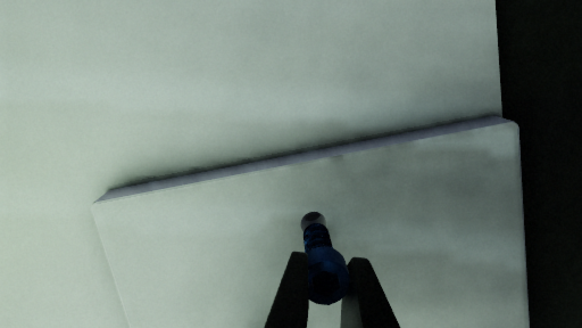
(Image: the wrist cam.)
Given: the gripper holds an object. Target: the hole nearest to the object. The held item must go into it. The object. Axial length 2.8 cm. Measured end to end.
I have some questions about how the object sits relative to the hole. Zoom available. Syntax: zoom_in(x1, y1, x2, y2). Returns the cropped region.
zoom_in(240, 150, 370, 280)
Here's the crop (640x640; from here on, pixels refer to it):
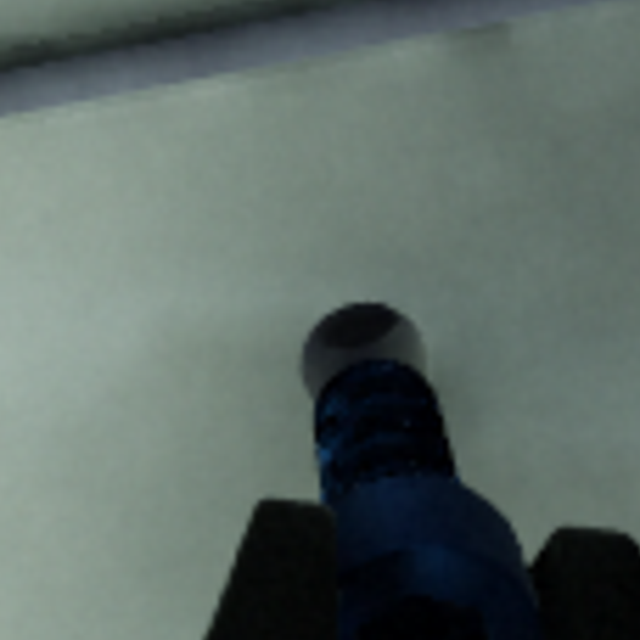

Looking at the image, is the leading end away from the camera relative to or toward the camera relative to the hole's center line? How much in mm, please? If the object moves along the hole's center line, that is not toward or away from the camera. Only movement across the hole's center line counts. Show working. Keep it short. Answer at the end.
Leading end at (375, 413), hole at (365, 363)
Gap along the axis ≈ 16.6 mm
Pushed straight in, it lands at (353, 319)
Its miss has a component of 44.7 px toward the camera
Scale that way ≈ 13.04 px/mm
Offset = 44.7 / 13.04 = 3.4 mm
=> 3.4 mm toward

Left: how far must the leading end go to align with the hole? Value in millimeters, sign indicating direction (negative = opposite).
-0.1

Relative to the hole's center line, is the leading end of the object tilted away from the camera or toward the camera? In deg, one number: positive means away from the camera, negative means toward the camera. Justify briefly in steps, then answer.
Leading end at (375, 413)
20 mm back along its center line: (407, 573)
If it were straight, that would be at (410, 562)
The difference has a component of 9.9 px away from the camera
At about 16.66 px/mm, that's 9.9 / 16.66 = 0.6 mm
Its rear end leans asin(0.6 / 20) = 2° that way, so its leading end points toward the camera
=> -2
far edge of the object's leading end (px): (388, 470)
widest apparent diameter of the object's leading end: 128 px
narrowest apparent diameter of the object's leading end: 116 px
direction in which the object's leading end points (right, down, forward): [-0.03, -0.28, 0.96]
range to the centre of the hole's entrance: 15.1 cm
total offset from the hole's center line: 3.4 mm
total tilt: 2 degrees
